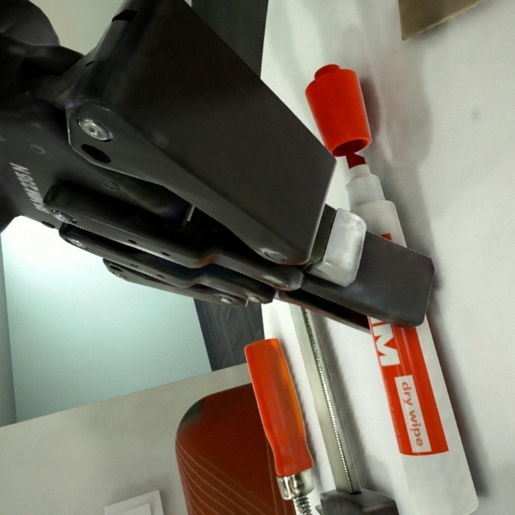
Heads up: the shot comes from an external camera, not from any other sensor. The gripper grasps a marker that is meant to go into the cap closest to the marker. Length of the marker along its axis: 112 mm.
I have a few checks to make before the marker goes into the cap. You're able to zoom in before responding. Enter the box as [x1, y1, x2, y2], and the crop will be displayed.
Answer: [290, 120, 420, 250]
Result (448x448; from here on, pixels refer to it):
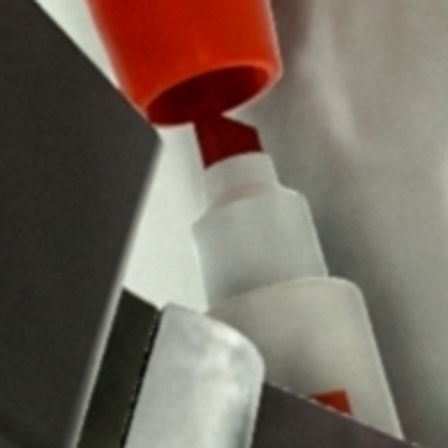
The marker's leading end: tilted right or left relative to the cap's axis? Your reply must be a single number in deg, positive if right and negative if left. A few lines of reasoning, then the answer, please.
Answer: Leading end at (213, 114)
20 mm back along its center line: (262, 308)
If it were straight, that would be at (269, 307)
The difference has a component of 7.0 px left
At about 10.86 px/mm, that's 7.0 / 10.86 = 0.6 mm
Its back end leans asin(0.6 / 20) = 2° that way, so its leading end points right
So: +2
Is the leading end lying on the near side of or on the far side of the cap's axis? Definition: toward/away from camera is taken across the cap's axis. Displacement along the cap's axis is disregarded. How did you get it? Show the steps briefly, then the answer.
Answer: Leading end at (213, 114), cap at (206, 96)
Gap along the axis ≈ 0.6 mm
Pushed straight in, it lands at (211, 108)
Its miss has a component of 13.9 px to the far side
Scale that way ≈ 3.64 px/mm
Offset = 13.9 / 3.64 = 3.8 mm
So: Far side
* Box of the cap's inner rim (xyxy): [144, 65, 268, 124]
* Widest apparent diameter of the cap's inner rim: 130 px
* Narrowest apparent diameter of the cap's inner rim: 45 px
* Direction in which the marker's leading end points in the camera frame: [-0.20, -0.96, 0.20]
